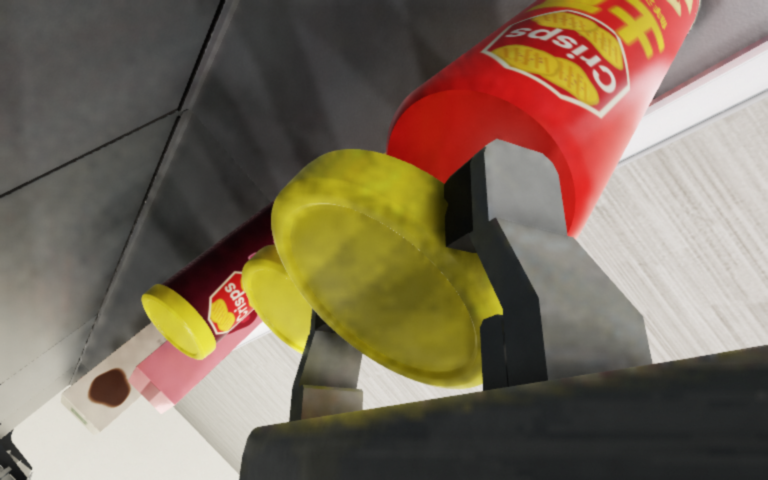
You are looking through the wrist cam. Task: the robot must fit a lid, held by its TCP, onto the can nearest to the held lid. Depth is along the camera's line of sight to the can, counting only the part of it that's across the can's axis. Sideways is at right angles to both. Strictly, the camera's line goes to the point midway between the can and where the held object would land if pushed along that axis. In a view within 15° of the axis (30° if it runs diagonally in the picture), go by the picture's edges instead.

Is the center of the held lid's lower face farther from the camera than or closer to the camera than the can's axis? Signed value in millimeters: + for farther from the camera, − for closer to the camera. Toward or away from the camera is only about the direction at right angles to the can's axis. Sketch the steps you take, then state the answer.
Leading end at (399, 265), can at (471, 188)
Gap along the axis ≈ 34.5 mm
Pushed straight on, it lands at (457, 199)
Its miss has a component of 18.0 px farther from the camera
Scale that way ≈ 2.46 px/mm
Offset = 18.0 / 2.46 = 7.3 mm
Answer: +7.3
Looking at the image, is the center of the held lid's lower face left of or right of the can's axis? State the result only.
Left
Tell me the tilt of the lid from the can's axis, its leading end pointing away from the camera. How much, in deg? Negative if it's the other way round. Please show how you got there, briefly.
If it were straight, the lid would be seen about 53° from end-on
It's seen about 57° from end-on
Its back end leans 57 - 53 = 4° farther from the camera, so its leading end points closer to the camera
Answer: -4
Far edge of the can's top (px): (425, 239)
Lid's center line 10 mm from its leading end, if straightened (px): (379, 288)
